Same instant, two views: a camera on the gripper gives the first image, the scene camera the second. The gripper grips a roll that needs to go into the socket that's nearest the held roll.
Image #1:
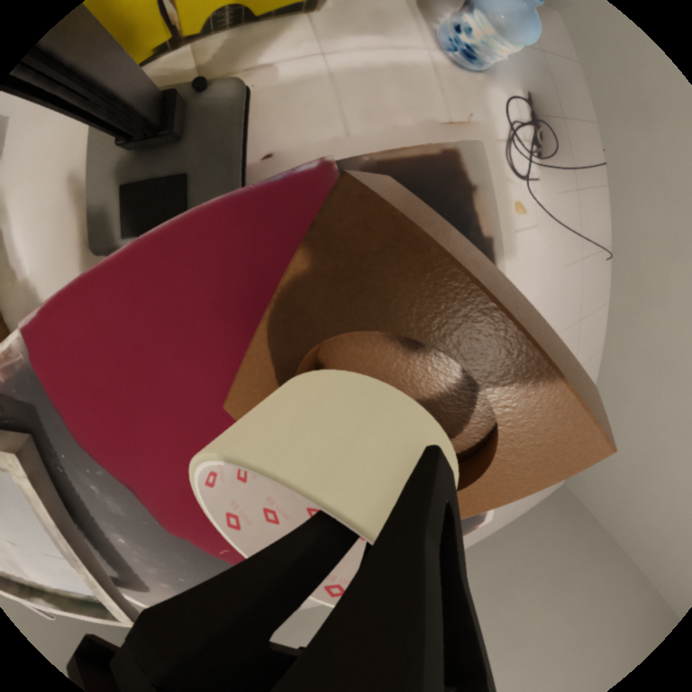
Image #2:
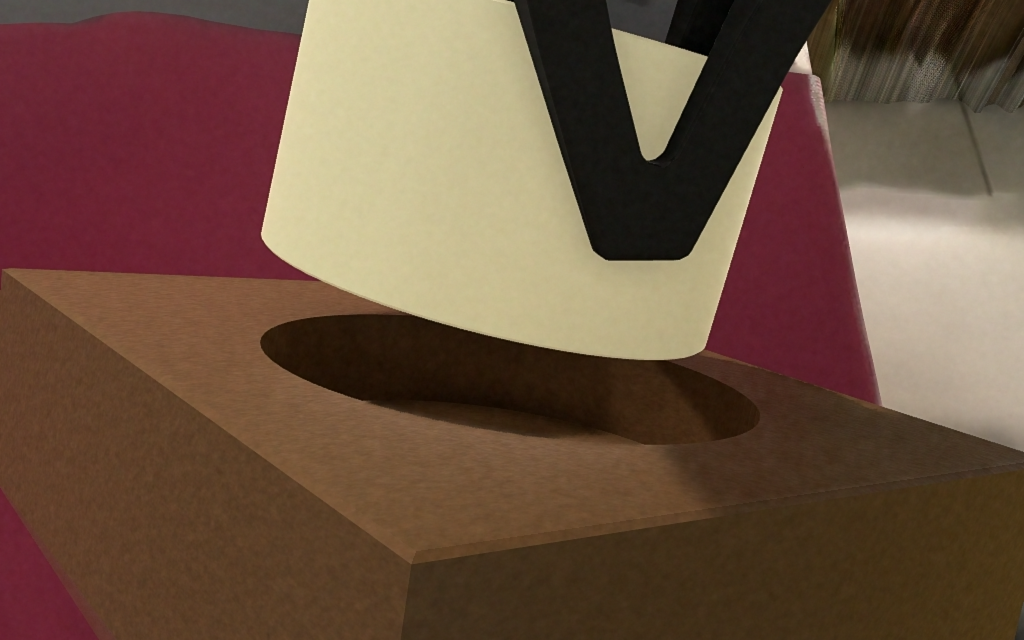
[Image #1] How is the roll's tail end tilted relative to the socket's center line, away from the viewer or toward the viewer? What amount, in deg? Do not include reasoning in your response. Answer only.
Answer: Toward, 6 degrees
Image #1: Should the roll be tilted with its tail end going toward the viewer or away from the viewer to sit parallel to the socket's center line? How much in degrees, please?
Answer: Away, 6 degrees
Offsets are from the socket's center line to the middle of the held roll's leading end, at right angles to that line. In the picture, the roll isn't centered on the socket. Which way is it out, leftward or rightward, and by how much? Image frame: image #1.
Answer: Leftward, 5.4 mm
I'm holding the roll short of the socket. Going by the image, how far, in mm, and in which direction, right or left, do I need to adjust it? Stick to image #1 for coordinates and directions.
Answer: 5.4 mm, right
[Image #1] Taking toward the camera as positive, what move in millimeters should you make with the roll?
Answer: 11.6 mm
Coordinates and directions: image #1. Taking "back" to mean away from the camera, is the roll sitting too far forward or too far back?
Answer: too far back
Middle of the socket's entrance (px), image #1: (385, 431)
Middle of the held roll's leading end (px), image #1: (353, 462)
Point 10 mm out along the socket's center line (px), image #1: (376, 448)
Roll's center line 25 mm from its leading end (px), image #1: (324, 506)
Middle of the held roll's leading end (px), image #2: (486, 283)
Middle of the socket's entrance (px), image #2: (511, 367)
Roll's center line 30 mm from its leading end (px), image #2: (526, 127)
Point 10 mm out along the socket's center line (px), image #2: (520, 313)
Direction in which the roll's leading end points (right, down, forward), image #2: [-0.25, 0.95, 0.21]
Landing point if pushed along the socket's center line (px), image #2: (476, 350)
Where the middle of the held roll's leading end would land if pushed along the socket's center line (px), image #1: (366, 441)
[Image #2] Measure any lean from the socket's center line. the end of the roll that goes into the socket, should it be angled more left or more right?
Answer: right
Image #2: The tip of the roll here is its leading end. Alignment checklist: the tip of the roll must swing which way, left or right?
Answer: right
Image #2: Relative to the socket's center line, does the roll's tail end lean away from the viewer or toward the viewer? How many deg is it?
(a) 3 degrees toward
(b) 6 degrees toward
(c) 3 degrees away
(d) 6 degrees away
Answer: a
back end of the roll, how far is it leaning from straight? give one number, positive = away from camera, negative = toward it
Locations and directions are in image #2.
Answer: -3°
